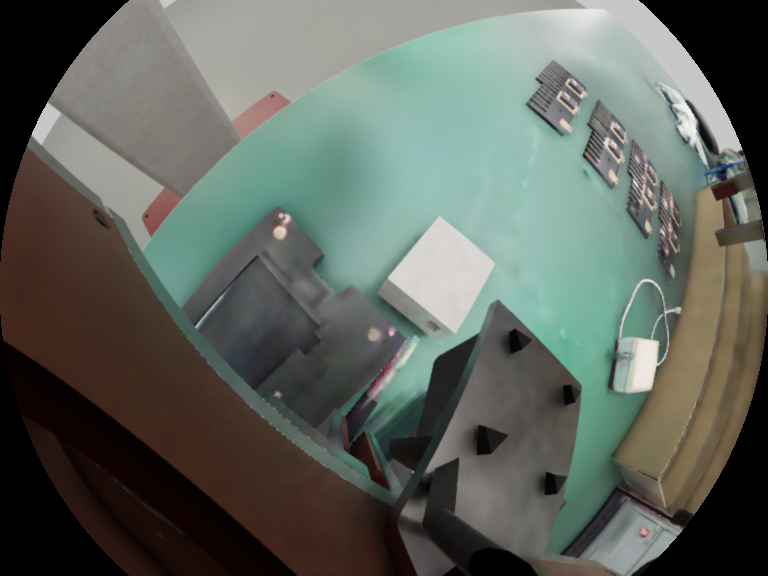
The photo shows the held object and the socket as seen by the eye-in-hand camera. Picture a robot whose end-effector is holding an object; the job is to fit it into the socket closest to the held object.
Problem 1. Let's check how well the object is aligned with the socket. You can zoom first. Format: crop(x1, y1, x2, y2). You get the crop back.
crop(340, 280, 460, 400)
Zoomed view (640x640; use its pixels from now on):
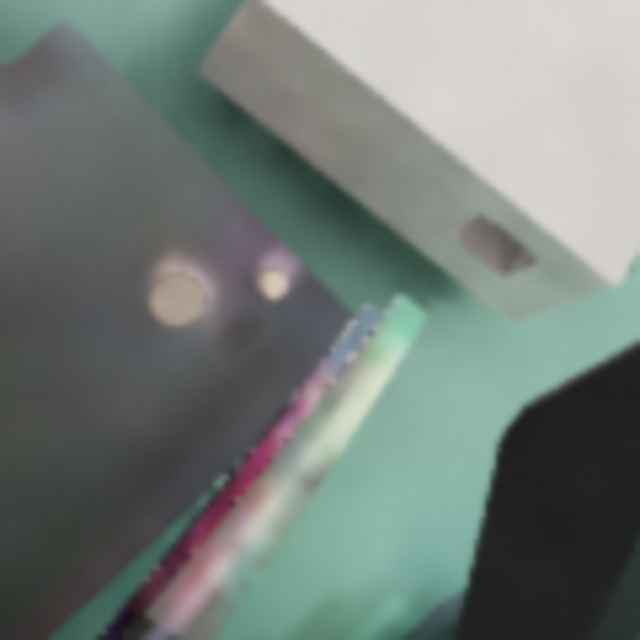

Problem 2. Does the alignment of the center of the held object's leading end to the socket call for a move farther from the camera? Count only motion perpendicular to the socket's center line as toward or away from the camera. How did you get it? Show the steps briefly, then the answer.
Leading end at (396, 309), socket at (493, 247)
Gap along the axis ≈ 12.1 mm
Pushed straight in, it lands at (463, 212)
Its miss has a component of 11.9 px closer to the camera
Scale that way ≈ 4.07 px/mm
Offset = 11.9 / 4.07 = 2.9 mm
Answer: yes

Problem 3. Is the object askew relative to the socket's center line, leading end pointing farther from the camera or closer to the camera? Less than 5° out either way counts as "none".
none

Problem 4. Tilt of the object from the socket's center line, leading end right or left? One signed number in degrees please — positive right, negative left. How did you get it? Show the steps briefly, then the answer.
Leading end at (396, 309)
30 mm back along its center line: (213, 568)
If it were straight, that would be at (209, 567)
The difference has a component of 3.4 px right
At about 11.27 px/mm, that's 3.4 / 11.27 = 0.3 mm
Its rear end leans asin(0.3 / 30) = 1° that way, so its leading end points left
Answer: -1

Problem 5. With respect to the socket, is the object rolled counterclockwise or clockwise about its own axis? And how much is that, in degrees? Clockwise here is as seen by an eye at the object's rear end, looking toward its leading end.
Can't tell exactly from this view: probably between 14° clockwise and 15° counterclockwise. A closer look or another angle would help.
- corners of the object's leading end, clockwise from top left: (365, 303), (403, 293), (428, 315), (390, 323)
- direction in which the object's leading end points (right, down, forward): [0.57, -0.70, 0.42]
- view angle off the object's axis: 70°
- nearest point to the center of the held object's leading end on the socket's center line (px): (428, 343)
